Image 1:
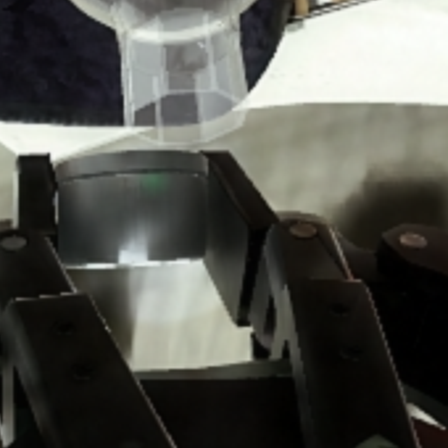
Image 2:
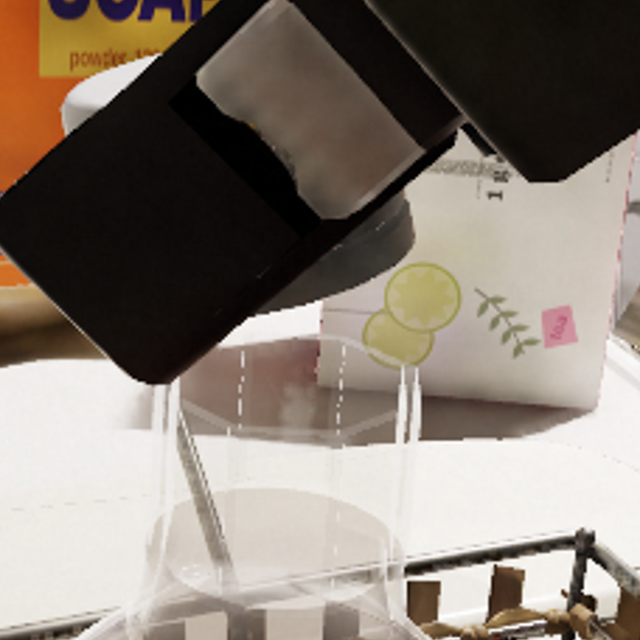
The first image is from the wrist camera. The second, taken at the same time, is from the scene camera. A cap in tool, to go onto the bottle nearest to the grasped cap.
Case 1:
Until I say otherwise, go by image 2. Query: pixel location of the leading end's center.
(260,264)
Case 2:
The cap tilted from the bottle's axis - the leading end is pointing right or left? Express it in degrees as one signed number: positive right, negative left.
14.7
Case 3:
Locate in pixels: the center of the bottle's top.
(289,379)
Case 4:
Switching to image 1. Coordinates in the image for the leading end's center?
(130,163)
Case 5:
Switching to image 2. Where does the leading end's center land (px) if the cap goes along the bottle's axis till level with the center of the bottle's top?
(256,332)
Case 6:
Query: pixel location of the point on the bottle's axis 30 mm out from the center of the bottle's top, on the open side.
(312,74)
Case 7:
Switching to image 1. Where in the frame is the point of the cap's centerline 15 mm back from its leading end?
(134,236)
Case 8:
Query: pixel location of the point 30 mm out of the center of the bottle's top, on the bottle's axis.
(199,260)
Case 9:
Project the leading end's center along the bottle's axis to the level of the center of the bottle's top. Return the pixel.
(128,130)
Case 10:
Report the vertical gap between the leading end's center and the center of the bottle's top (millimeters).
7.4
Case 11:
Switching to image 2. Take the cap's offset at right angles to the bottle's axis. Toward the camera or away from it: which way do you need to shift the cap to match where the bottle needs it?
Toward
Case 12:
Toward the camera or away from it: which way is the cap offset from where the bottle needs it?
Away
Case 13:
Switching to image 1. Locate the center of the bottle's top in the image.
(186,119)
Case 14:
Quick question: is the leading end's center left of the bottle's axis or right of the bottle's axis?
left
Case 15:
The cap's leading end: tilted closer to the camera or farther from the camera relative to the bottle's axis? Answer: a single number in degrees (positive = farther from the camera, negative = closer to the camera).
-14.7
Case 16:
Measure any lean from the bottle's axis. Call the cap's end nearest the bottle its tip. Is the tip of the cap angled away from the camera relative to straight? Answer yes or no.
no
